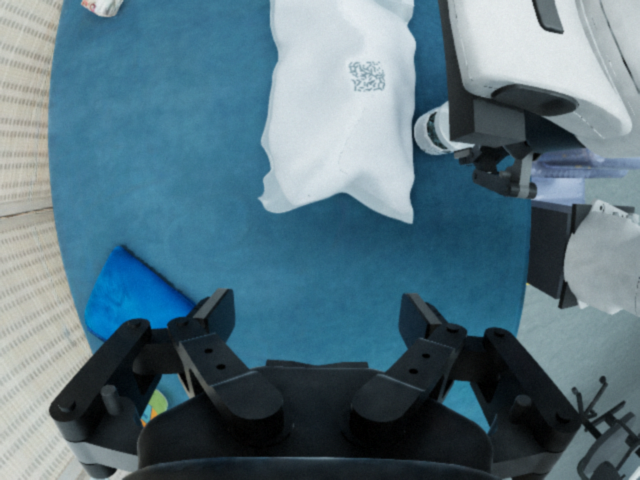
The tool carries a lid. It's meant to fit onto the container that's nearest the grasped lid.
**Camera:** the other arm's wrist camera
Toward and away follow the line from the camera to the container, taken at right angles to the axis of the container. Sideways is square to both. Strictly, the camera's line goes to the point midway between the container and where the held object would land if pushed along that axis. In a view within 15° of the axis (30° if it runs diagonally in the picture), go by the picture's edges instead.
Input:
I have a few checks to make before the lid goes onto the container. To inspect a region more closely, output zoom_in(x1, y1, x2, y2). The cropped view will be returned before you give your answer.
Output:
zoom_in(410, 70, 510, 170)
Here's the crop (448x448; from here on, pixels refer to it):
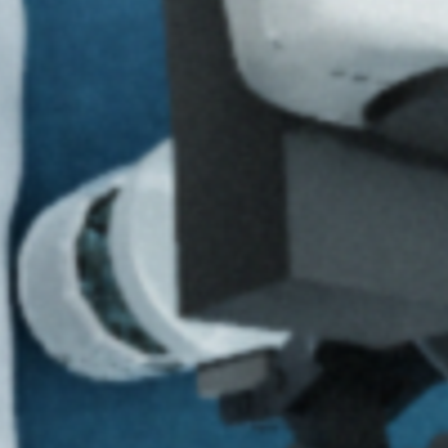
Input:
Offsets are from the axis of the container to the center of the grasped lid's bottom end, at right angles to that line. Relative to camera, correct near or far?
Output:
Near
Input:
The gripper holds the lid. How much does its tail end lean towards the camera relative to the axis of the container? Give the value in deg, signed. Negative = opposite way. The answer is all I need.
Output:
2
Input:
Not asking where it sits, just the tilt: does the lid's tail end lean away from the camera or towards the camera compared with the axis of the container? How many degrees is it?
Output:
2° towards
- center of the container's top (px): (159, 266)
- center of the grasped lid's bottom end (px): (221, 252)
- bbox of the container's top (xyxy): [71, 172, 242, 362]
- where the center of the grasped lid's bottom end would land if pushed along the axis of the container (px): (170, 270)
